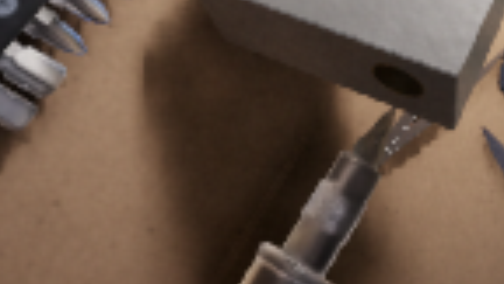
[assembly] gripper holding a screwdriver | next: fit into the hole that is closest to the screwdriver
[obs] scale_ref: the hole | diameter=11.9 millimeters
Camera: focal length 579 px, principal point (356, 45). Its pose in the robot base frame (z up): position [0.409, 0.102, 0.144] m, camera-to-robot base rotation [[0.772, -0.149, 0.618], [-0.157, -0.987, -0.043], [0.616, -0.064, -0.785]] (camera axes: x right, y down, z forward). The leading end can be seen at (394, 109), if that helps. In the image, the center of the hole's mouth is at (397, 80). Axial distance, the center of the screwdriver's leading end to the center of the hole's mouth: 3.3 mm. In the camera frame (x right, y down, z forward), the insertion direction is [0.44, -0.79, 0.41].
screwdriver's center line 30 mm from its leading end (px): (322, 228)
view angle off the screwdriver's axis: 76.1°
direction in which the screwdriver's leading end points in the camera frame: [0.52, -0.80, 0.30]
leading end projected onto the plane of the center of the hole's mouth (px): (400, 96)
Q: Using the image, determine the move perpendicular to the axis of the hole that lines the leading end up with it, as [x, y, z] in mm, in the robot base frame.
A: [-4.2, 4.4, 4.5]
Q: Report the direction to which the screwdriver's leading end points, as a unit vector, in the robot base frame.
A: [0.70, 0.70, 0.14]
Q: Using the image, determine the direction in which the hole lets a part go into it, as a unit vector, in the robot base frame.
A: [0.72, 0.70, 0.00]
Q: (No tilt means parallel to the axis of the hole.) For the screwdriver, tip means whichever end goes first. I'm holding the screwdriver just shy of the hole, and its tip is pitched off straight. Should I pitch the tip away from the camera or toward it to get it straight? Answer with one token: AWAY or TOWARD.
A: AWAY
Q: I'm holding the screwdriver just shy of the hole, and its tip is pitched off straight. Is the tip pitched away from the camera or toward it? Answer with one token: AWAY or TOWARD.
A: TOWARD
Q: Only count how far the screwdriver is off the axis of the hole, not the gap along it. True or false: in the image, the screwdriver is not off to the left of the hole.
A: True
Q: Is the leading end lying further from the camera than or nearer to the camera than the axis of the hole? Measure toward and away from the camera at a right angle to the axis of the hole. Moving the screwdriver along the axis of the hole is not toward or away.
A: further
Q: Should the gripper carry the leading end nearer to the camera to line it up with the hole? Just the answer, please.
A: yes
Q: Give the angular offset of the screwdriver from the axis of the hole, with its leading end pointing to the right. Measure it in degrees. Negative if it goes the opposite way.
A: 4.4
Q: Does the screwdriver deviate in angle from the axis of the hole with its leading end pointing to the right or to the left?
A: right
